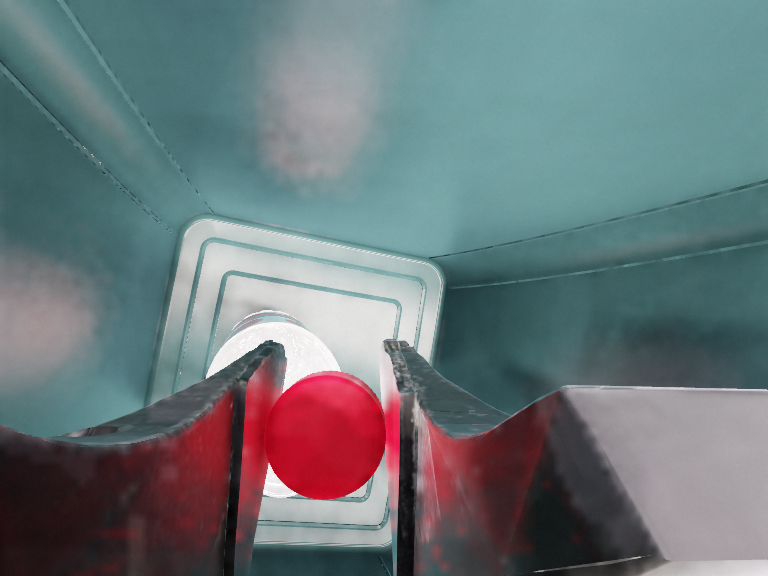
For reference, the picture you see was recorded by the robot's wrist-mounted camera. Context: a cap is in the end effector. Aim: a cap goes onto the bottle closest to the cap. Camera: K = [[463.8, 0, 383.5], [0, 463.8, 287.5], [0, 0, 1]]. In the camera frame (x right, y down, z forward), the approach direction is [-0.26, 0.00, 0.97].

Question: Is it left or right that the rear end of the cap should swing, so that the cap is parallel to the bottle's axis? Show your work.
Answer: Leading end at (329, 427)
10 mm back along its center line: (326, 435)
If it were straight, that would be at (335, 438)
The difference has a component of 7.8 px left
At about 3.94 px/mm, that's 7.8 / 3.94 = 2.0 mm
Its rear end leans asin(2.0 / 10) = 12° that way, so its leading end points right
=> Right
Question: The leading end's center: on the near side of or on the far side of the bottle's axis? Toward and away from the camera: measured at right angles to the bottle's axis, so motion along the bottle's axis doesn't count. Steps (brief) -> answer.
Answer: Leading end at (329, 427), bottle at (284, 457)
Gap along the axis ≈ 12.1 mm
Pushed straight on, it lands at (323, 415)
Its miss has a component of 25.2 px to the near side
Scale that way ≈ 3.23 px/mm
Offset = 25.2 / 3.23 = 7.8 mm
=> Near side
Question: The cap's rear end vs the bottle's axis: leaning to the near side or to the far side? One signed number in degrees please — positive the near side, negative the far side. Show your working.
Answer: Leading end at (329, 427)
10 mm back along its center line: (326, 435)
If it were straight, that would be at (335, 438)
The difference has a component of 6.1 px to the near side
At about 3.76 px/mm, that's 6.1 / 3.76 = 1.6 mm
Its rear end leans asin(1.6 / 10) = 9° that way, so its leading end points to the far side
=> +9
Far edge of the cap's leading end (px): (345, 483)
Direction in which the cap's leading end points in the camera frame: [-0.02, 0.09, 1.00]
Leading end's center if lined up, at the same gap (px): (287, 472)
